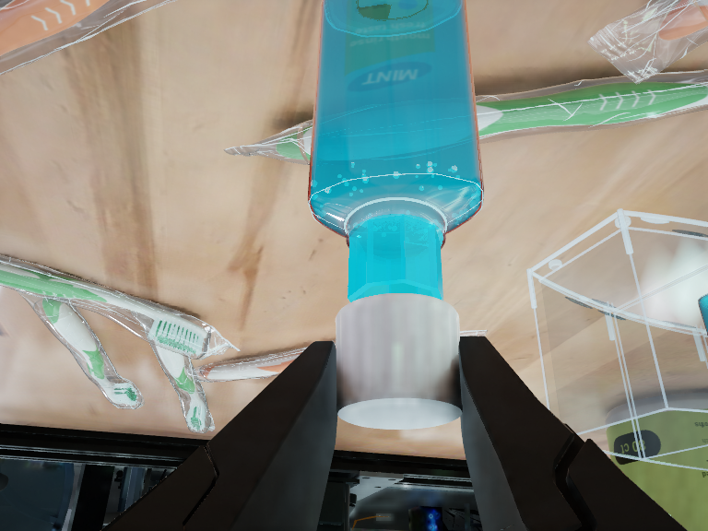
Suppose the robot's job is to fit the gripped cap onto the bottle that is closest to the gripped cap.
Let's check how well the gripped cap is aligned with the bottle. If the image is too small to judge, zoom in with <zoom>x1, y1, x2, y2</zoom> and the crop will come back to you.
<zoom>250, 250, 480, 480</zoom>
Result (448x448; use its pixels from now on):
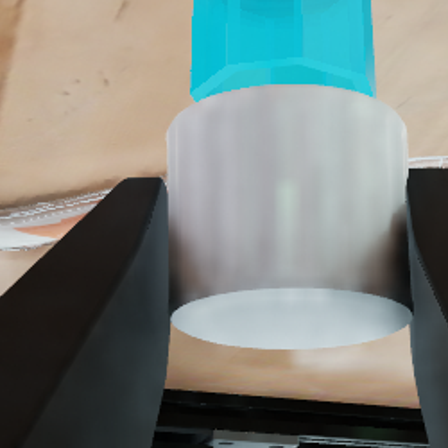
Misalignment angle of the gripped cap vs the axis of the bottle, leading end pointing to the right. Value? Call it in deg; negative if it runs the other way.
-1
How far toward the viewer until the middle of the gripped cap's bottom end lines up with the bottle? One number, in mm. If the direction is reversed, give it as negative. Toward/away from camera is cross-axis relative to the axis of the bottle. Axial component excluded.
+2
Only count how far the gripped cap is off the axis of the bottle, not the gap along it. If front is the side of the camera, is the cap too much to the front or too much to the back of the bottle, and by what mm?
Too much to the back, 2 mm.
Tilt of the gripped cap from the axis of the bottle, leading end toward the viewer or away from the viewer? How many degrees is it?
Toward, 1 degree
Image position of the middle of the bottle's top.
(283, 100)
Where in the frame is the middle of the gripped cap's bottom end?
(285, 133)
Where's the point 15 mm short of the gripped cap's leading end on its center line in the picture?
(290, 287)
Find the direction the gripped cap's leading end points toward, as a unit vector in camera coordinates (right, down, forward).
[0.01, -0.88, 0.47]
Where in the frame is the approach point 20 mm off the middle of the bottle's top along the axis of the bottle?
(286, 307)
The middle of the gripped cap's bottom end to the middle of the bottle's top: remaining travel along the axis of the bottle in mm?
2 mm
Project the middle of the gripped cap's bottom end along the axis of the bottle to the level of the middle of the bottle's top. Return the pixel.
(285, 111)
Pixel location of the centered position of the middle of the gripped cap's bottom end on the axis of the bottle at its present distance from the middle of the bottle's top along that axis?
(283, 123)
